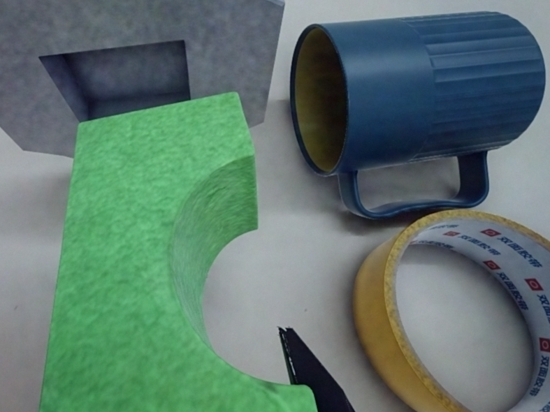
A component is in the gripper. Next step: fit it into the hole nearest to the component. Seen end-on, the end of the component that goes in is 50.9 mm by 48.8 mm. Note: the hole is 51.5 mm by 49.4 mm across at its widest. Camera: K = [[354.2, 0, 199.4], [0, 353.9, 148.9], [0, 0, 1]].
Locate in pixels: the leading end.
[174, 152]

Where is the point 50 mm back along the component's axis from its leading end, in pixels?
[185, 296]

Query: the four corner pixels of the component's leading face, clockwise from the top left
[78, 121], [237, 89], [247, 176], [128, 197]

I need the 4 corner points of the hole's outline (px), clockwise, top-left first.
[37, 56], [184, 39], [194, 119], [85, 132]

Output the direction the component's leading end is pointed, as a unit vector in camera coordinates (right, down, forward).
[-0.11, -0.78, 0.61]

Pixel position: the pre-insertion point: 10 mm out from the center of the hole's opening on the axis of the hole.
[127, 112]

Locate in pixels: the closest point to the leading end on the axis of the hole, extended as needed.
[127, 160]

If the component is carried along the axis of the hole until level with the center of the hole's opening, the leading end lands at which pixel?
[168, 85]

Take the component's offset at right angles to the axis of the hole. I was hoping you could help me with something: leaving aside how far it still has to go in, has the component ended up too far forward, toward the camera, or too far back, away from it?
forward

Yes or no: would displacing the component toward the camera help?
No

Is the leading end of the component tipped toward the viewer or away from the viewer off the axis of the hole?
away

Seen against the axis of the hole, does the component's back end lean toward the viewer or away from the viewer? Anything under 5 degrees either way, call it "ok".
toward

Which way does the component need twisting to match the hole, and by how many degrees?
Clockwise, 6°
